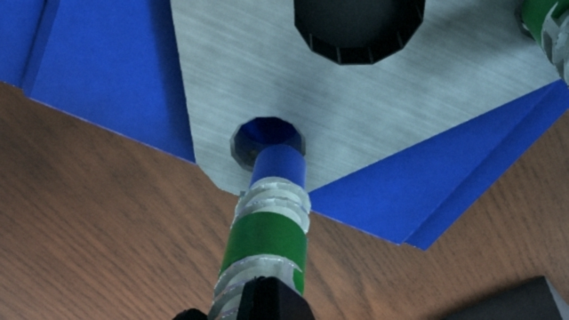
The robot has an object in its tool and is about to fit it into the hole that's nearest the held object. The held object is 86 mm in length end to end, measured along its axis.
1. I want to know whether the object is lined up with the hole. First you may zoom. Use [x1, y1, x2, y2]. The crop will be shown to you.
[120, 40, 400, 320]
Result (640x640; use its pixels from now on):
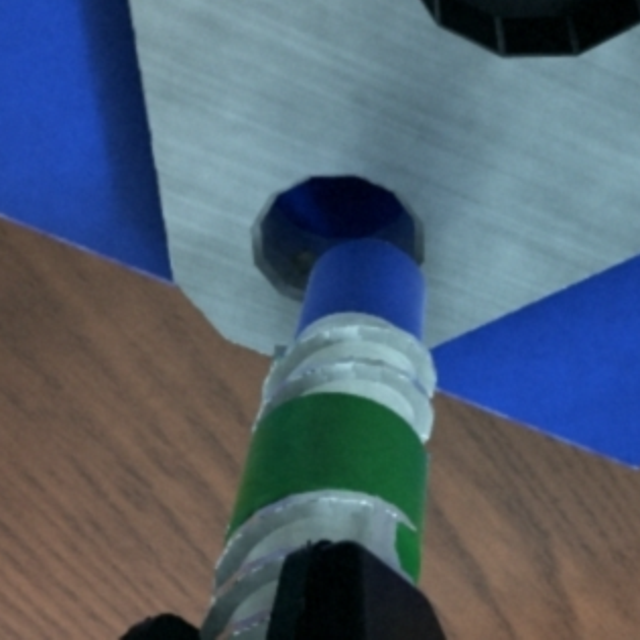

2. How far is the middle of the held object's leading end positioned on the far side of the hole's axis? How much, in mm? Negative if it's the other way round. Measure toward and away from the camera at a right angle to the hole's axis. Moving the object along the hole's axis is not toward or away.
+3.6

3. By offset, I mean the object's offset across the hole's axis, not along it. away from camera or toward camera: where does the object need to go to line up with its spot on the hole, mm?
toward camera, 3.6 mm

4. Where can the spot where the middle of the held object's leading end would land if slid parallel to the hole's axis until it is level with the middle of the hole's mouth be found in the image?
[369, 266]

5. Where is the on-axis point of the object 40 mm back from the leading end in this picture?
[337, 469]

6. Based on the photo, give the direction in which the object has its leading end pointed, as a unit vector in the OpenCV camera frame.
[0.08, -0.52, 0.85]

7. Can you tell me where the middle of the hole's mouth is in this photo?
[338, 244]

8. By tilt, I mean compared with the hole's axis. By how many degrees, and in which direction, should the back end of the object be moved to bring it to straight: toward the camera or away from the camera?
7.2°, away from the camera

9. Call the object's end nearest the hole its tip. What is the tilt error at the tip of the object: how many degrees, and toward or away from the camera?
7.2° away from the camera

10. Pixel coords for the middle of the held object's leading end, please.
[369, 279]

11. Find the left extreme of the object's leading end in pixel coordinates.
[316, 275]

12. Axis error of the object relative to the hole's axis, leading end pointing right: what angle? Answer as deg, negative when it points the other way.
+4.7

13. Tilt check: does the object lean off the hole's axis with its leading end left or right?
Right
